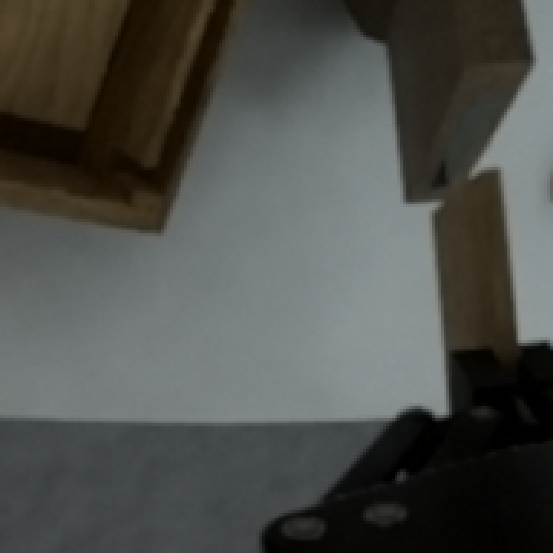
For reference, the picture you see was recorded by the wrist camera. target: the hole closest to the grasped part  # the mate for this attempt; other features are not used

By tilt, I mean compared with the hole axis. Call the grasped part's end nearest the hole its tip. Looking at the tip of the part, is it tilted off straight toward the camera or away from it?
Toward

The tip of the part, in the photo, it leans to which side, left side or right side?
right

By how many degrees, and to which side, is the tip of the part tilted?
2° to the right
